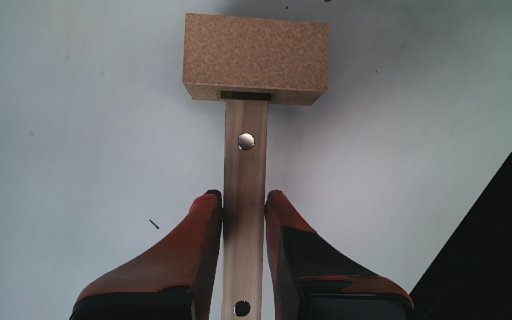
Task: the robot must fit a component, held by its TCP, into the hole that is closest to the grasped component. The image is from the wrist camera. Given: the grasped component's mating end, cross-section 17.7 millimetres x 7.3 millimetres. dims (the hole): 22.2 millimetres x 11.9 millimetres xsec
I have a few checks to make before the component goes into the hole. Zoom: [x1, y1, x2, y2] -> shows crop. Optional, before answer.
[110, 60, 340, 290]
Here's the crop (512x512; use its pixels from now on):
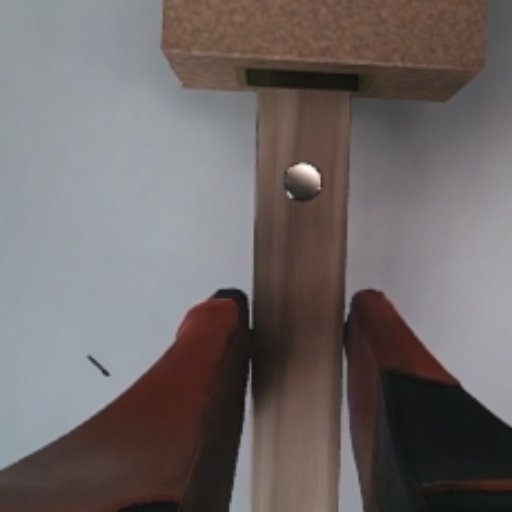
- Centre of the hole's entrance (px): [304, 80]

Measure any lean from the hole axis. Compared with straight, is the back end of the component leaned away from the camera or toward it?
Away from the camera

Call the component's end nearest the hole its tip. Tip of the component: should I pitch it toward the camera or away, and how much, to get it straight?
Away, 7°
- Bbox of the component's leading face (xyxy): [256, 85, 352, 94]

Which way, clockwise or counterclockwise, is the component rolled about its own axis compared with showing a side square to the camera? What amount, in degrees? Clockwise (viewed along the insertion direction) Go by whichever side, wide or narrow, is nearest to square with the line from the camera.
8 degrees clockwise
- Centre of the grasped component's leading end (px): [303, 89]

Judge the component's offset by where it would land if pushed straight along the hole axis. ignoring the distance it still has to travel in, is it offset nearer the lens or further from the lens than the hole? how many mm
further from the lens, 3 mm

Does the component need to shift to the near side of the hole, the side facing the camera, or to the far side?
near

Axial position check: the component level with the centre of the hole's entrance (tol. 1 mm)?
Yes

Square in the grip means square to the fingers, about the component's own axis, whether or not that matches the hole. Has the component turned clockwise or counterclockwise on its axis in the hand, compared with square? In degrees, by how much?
7 degrees clockwise
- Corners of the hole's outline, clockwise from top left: [243, 68], [367, 75], [358, 91], [246, 85]
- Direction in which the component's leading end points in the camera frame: [0.03, -1.00, -0.08]
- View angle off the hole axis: 75 degrees
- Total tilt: 7 degrees
